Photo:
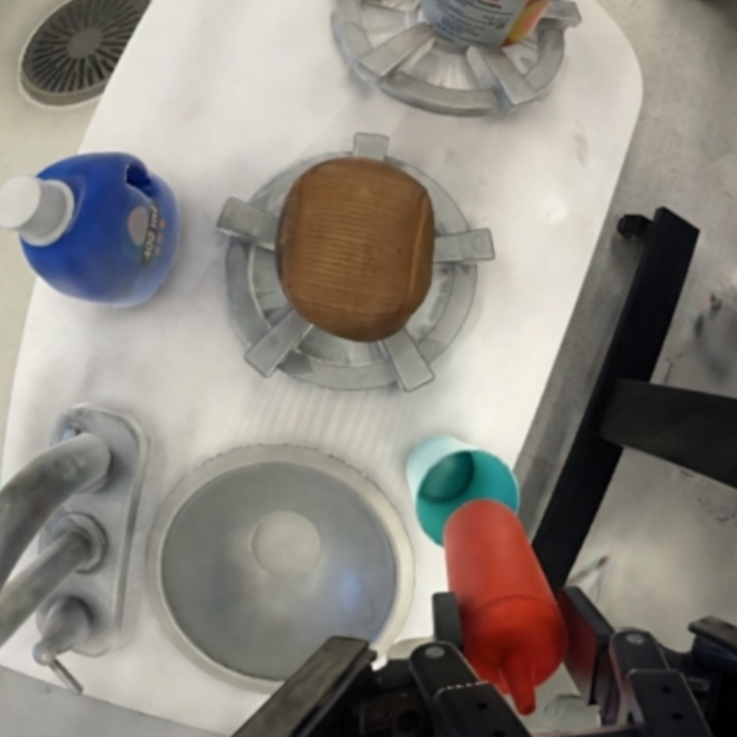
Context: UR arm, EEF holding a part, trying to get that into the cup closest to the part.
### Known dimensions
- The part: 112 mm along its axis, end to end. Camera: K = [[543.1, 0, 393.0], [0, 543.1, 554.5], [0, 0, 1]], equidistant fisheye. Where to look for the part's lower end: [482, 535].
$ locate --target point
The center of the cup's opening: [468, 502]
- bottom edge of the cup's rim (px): [466, 550]
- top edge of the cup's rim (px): [470, 451]
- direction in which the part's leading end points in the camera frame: [0.04, -0.43, 0.90]
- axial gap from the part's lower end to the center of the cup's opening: 14.1 mm
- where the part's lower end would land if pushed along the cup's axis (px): [474, 524]

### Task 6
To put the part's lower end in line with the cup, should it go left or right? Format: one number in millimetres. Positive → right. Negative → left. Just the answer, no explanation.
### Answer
-3.1

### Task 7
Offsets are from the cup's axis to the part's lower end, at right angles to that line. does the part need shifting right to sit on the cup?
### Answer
no

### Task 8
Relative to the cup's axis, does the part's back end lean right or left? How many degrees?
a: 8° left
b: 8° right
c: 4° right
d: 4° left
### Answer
a

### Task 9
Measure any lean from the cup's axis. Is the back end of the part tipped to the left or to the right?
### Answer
left

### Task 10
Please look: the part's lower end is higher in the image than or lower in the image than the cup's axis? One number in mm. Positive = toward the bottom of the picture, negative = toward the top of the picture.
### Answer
10.7

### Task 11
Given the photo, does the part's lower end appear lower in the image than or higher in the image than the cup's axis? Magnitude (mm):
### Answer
lower, 10.7 mm

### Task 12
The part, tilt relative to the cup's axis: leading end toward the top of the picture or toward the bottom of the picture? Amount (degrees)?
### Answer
up, 4°

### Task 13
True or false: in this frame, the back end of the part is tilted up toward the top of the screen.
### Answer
False
